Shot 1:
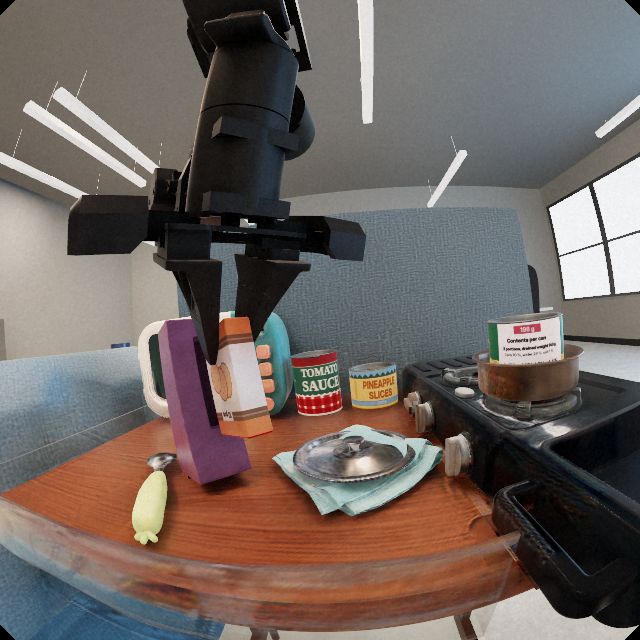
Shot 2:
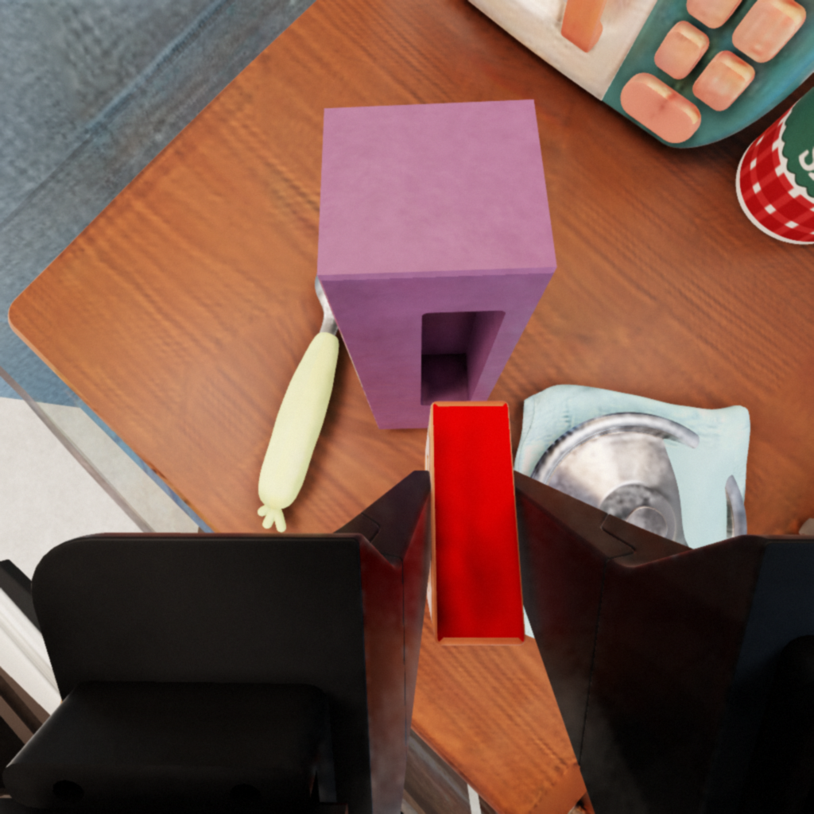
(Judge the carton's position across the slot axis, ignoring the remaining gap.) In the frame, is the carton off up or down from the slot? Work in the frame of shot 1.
down
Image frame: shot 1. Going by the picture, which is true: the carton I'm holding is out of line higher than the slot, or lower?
lower
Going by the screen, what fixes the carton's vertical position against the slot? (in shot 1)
Bring it higher
